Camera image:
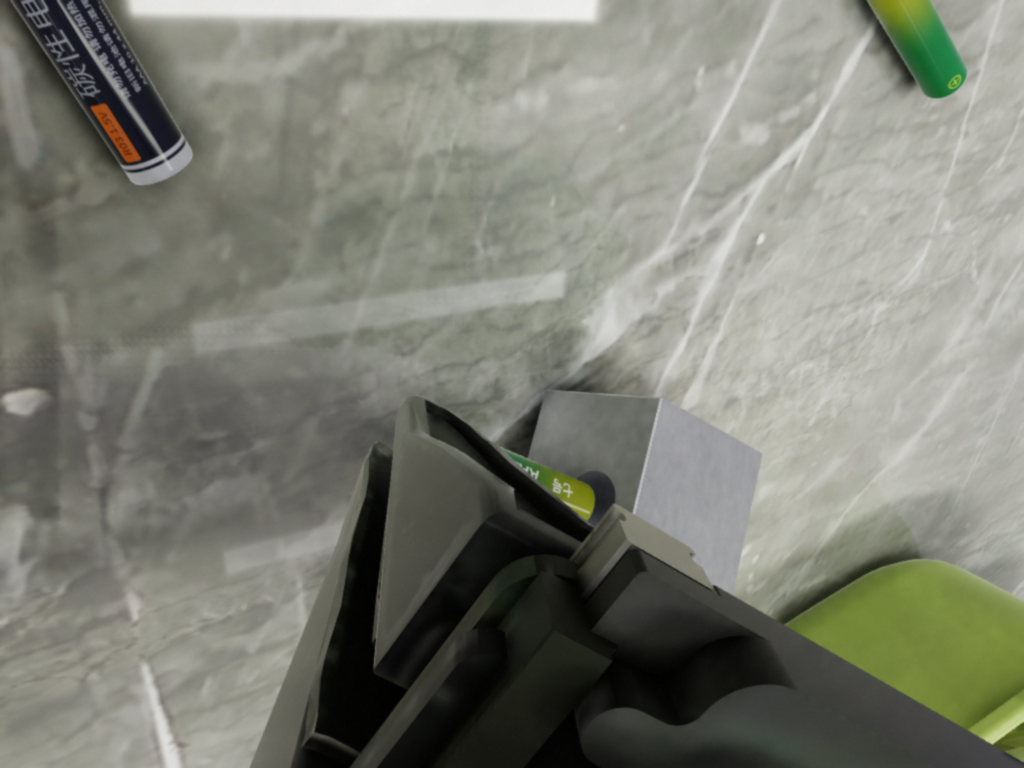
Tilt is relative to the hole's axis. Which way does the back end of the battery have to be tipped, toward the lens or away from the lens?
Toward the lens

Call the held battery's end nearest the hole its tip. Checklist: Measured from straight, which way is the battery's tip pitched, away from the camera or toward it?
The tip is pitched 9° toward the camera.

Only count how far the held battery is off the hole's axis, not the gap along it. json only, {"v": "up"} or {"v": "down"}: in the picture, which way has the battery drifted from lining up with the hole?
{"v": "down"}

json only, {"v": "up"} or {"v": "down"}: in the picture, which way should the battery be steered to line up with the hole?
{"v": "up"}

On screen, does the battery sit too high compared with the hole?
No
